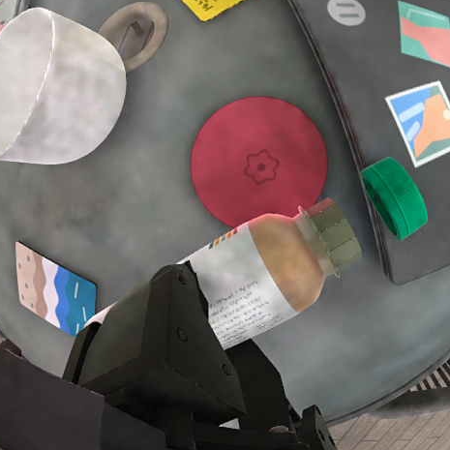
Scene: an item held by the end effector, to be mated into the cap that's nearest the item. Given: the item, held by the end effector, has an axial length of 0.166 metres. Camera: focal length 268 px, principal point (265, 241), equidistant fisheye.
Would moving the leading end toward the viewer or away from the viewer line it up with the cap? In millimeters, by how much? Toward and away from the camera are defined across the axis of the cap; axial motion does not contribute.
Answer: Hard to tell from this view: probably between 9.0 mm toward and 7.0 mm away. I'd look again from closer, or from another side.
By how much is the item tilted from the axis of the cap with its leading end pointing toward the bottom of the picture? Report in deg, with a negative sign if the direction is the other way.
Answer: 0.2
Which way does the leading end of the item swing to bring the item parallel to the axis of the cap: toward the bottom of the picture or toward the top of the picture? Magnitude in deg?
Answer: Up, 0.2 degrees
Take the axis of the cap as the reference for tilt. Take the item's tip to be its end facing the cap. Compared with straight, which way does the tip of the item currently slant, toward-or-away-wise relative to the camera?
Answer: Away from the camera
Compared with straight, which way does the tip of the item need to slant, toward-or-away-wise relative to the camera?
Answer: Toward the camera
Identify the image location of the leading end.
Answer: (344, 227)
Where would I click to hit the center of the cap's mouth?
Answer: (379, 206)
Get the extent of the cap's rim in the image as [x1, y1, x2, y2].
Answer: [362, 177, 396, 235]
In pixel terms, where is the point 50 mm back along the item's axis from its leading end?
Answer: (257, 276)
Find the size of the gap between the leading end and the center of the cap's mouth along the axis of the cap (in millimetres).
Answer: 21.5 mm
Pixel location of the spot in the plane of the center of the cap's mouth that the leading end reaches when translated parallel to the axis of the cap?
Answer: (380, 206)
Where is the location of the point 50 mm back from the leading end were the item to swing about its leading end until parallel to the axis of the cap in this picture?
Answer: (262, 274)
